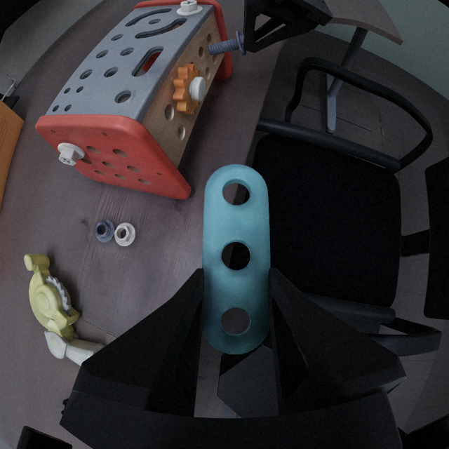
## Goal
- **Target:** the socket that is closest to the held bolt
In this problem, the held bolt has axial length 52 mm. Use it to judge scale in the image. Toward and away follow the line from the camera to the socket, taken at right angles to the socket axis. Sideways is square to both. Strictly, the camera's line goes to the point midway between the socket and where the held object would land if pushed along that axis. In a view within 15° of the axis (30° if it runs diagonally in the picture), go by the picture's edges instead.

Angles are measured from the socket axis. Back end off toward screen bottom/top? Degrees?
Toward screen top, 13°
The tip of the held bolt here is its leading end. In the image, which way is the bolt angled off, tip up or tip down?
Tip down
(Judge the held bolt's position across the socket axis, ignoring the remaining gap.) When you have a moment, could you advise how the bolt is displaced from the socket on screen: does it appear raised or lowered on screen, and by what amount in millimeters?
Raised, 3 mm
